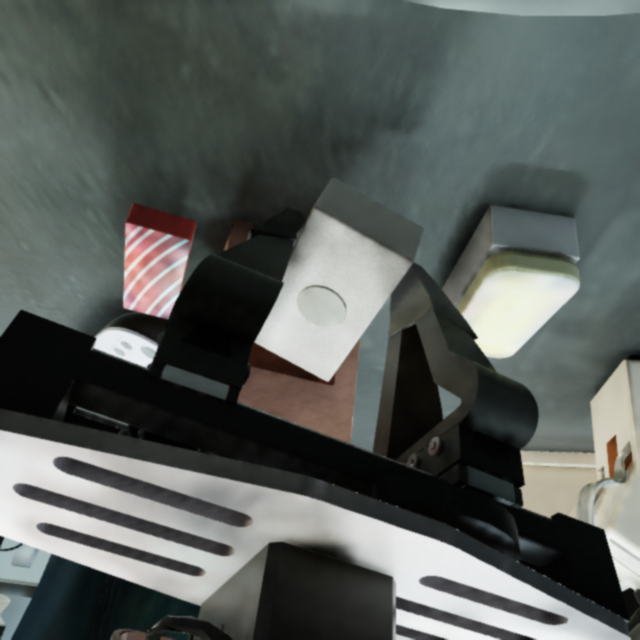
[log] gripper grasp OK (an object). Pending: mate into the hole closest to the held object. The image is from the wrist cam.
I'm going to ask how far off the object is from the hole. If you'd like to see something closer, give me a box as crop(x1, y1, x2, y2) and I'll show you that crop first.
crop(140, 130, 450, 440)
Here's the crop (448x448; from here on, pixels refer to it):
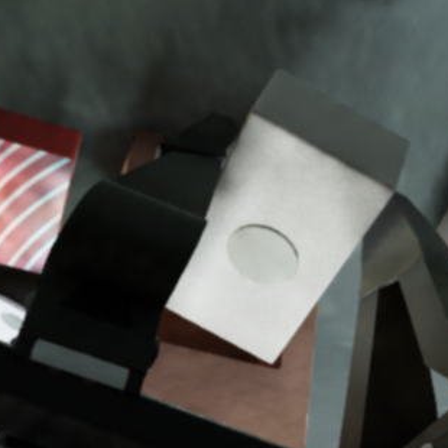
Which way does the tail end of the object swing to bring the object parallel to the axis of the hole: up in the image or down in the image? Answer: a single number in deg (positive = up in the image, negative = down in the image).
-14
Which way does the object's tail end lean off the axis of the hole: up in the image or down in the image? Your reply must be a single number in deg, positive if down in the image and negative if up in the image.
-14
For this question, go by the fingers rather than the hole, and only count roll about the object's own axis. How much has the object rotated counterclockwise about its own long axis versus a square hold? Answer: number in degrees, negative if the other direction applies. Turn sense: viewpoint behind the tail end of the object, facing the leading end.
-12
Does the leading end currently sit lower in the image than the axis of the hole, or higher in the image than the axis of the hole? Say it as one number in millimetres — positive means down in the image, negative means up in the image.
1.7
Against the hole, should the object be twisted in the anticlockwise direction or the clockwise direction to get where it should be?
anticlockwise
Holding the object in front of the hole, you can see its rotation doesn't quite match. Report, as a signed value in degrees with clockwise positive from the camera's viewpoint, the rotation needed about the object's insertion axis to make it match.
-18 degrees
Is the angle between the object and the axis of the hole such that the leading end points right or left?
Left
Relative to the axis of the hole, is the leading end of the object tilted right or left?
Left
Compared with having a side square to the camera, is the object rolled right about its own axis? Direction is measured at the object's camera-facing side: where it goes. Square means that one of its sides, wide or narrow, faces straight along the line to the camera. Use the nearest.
Yes
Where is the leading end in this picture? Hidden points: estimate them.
(228, 310)
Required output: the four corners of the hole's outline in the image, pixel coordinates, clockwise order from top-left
(167, 263), (288, 295), (280, 370), (152, 339)
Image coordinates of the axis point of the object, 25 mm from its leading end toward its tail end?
(259, 256)
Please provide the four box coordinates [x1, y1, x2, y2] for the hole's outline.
[152, 263, 288, 370]
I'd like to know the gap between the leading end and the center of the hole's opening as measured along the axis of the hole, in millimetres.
9.1
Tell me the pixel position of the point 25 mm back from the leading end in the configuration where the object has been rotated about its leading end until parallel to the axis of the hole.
(255, 275)
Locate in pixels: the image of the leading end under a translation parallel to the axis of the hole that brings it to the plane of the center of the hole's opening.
(219, 321)
